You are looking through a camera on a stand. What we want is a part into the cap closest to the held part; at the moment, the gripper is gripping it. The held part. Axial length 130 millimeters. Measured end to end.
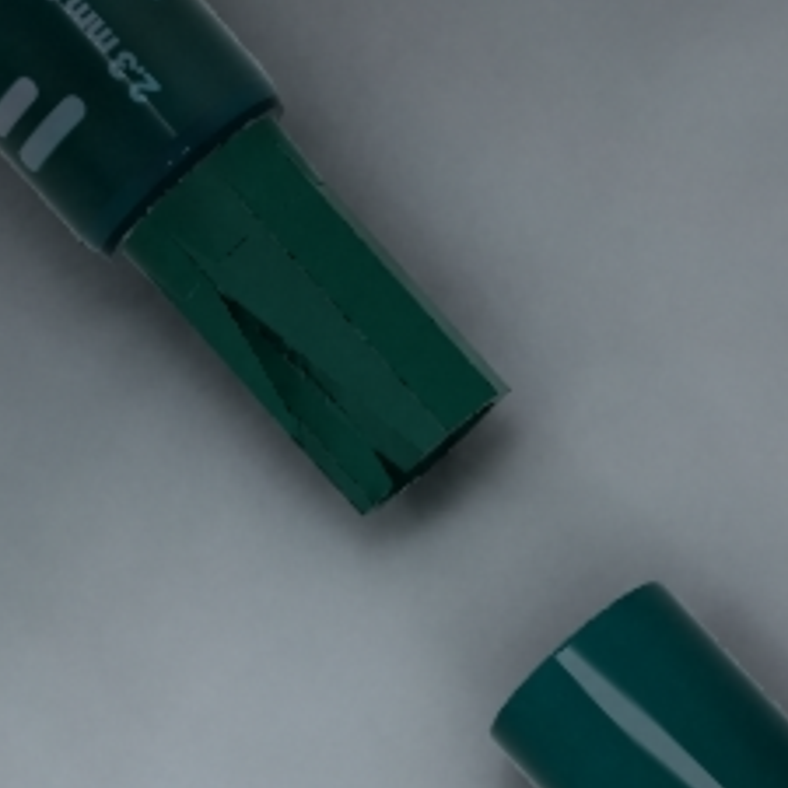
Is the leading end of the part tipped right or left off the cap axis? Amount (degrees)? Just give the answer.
left, 1°

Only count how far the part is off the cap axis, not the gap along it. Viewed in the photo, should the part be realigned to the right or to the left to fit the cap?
Left

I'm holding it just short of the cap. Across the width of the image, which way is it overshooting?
To the right.

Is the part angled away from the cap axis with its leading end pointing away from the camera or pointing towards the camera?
away

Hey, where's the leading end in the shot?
[436, 453]

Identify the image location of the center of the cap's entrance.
[576, 658]

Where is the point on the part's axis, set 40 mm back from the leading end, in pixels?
[102, 77]

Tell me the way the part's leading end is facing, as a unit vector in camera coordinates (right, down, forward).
[0.65, 0.75, -0.10]

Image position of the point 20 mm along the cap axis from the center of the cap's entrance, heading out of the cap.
[404, 474]

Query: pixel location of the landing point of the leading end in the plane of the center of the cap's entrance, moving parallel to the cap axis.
[610, 638]

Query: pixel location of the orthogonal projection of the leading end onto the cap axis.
[401, 471]

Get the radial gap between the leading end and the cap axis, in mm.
5 mm

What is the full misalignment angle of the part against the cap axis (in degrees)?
9°
